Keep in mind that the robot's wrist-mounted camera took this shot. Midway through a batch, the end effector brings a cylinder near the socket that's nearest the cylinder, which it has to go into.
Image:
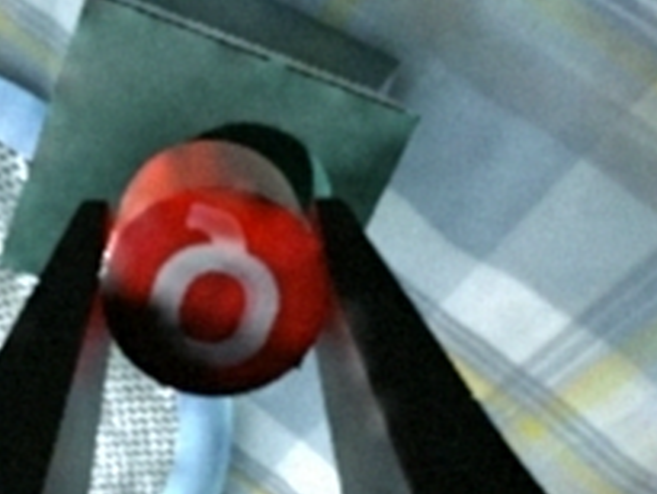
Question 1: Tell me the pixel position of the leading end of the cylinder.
x=208, y=227
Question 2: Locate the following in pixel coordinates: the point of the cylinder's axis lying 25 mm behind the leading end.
x=213, y=287
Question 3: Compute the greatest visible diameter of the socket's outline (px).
176 px
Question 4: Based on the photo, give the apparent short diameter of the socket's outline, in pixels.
166 px
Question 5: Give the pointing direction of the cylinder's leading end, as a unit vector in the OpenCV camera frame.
[0.04, -0.29, 0.96]
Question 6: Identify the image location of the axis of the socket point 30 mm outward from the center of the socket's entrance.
x=260, y=267
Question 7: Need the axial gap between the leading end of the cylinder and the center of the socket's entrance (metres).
0.0165 m
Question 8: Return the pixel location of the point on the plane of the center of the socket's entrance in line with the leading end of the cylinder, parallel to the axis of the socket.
x=204, y=200
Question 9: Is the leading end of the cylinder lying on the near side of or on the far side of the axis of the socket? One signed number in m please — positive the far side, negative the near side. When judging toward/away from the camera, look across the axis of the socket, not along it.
-0.0033
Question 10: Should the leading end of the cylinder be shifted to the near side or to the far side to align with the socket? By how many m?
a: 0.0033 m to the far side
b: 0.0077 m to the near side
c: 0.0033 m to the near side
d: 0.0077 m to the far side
a
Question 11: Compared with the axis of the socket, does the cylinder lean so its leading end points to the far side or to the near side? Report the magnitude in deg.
near side, 0.1°
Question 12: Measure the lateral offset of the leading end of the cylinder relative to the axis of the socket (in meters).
0.0073 m
